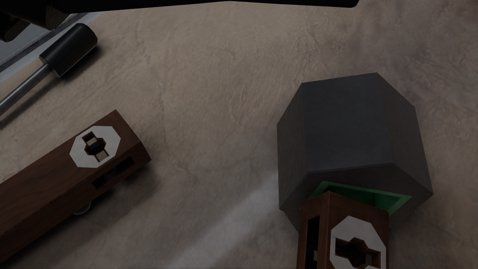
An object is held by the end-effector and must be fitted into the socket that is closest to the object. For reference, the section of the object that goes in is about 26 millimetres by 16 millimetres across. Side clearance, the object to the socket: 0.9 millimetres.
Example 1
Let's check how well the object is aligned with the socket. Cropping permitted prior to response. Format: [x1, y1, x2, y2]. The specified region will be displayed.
[260, 69, 460, 269]
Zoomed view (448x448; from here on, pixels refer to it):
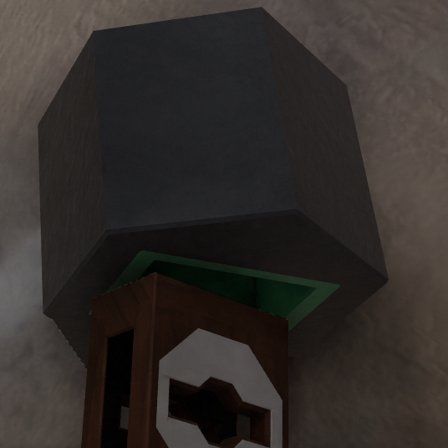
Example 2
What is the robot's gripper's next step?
Swing the object's back end 8° to the right and 7° toward the viewer, pivoting on its leading end. Turn it 14° anticlockwise, as seen from its back end. Shift the object 3.4 mm to the right and 5.5 mm away from the viewer. Then guide it straight in.
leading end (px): (190, 308)
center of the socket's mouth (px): (211, 300)
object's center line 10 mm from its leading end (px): (187, 370)
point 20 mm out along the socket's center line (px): (225, 417)
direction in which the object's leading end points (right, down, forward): [0.13, -0.88, 0.46]
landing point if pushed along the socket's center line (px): (187, 285)
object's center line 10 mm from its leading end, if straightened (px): (196, 367)
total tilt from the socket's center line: 10°
